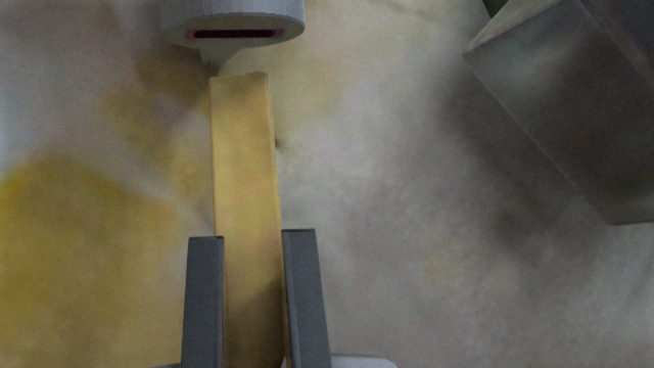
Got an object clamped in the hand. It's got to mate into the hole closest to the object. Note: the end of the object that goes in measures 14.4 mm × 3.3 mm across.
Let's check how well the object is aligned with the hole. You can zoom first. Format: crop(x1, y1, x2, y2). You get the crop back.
crop(70, 0, 410, 340)
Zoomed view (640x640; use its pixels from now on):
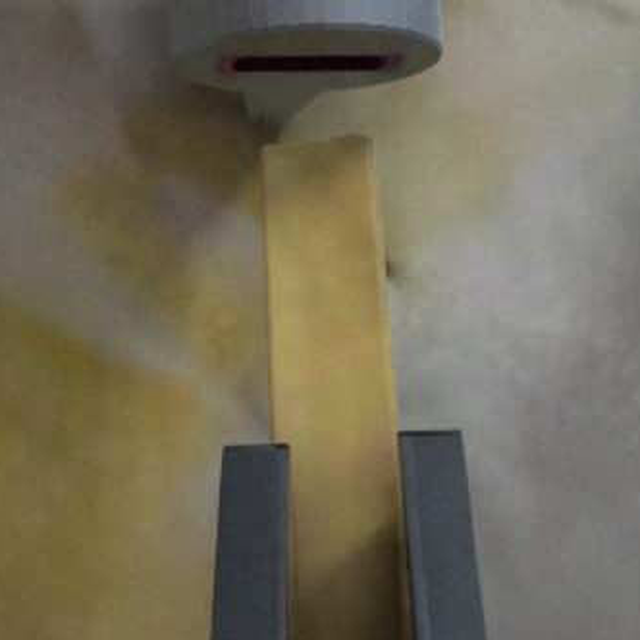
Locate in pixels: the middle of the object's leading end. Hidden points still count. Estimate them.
(316, 141)
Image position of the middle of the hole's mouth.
(310, 63)
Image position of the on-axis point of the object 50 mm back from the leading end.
(343, 559)
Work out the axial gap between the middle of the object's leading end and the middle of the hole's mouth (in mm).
8.5 mm
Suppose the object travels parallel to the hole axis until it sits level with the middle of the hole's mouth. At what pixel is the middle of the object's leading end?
(311, 70)
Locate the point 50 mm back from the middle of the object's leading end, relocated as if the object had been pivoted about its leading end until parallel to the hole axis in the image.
(346, 562)
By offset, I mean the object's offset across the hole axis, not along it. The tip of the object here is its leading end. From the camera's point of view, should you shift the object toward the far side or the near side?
The near side
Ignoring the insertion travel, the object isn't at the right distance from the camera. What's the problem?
It's too far from the camera.
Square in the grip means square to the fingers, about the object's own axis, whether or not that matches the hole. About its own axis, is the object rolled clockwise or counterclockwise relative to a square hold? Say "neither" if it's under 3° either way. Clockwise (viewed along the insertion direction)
Counterclockwise
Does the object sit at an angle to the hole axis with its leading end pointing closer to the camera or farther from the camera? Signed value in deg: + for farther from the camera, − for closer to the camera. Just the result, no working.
14.3
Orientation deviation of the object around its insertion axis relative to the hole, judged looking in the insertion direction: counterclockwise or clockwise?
counterclockwise
